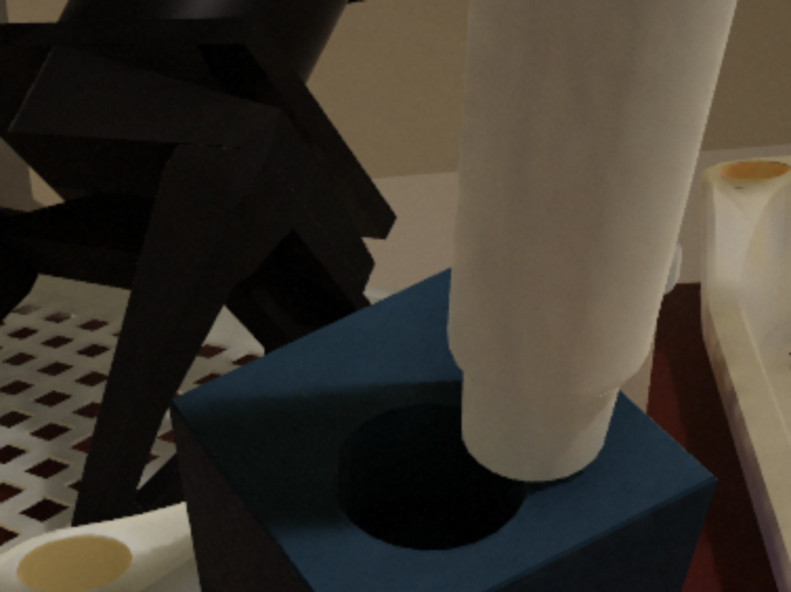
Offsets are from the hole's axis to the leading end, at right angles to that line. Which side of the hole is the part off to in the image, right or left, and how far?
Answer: Right, 10.3 mm

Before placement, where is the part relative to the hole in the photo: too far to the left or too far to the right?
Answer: It's too far to the right.

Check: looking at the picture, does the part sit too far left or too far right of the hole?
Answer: Too far right

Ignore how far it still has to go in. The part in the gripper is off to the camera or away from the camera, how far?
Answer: Away from the camera, 6.3 mm.

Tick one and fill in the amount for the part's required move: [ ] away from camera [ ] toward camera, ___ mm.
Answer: Toward camera, 6.3 mm

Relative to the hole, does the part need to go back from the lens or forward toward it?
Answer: Forward toward the lens, 6.3 mm.
